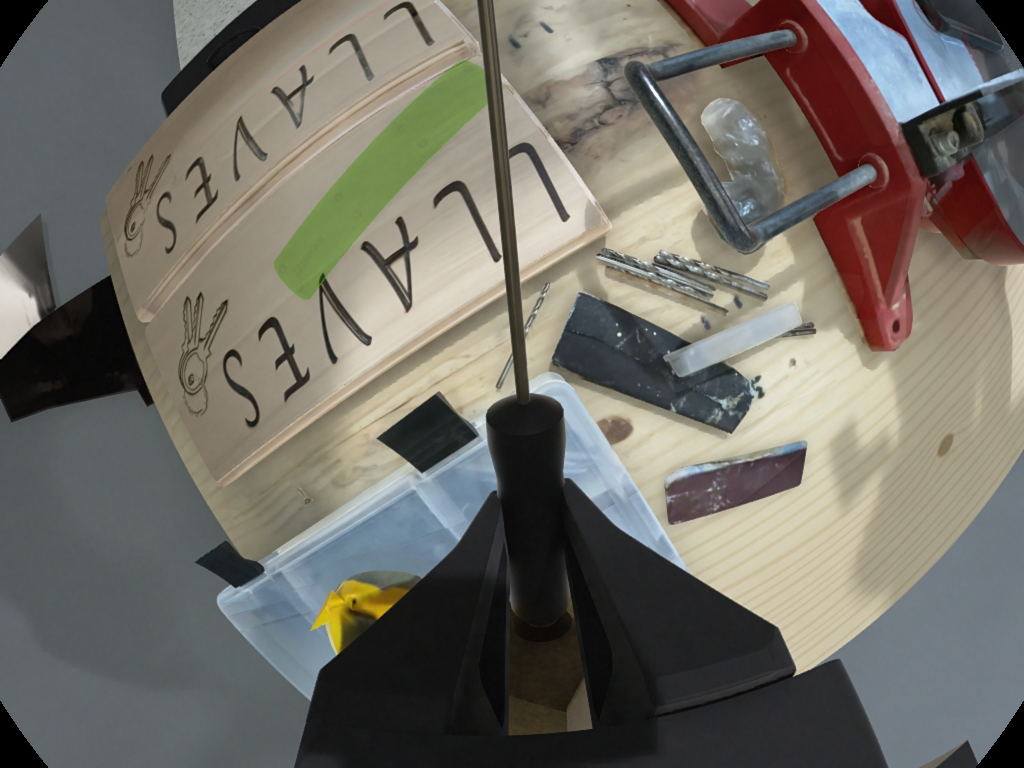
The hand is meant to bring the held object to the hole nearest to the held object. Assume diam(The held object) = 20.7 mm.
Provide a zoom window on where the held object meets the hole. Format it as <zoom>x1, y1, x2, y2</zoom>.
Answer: <zoom>400, 360, 750, 710</zoom>
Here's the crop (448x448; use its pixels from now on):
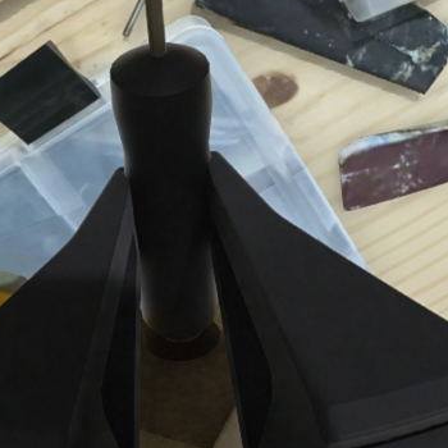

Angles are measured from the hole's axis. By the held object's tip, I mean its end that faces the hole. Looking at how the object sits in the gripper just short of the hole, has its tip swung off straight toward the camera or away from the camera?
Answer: Its tip has swung 19° away from the camera.

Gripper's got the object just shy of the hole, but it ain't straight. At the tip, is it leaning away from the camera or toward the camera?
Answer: Away
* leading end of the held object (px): [180, 321]
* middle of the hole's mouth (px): [181, 335]
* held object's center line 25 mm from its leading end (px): [176, 273]
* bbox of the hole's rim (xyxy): [143, 312, 220, 361]
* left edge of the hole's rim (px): [143, 338]
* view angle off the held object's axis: 30°
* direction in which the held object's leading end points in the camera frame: [0.09, 0.88, 0.47]
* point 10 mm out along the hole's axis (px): [179, 310]
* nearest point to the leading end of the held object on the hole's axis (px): [181, 325]
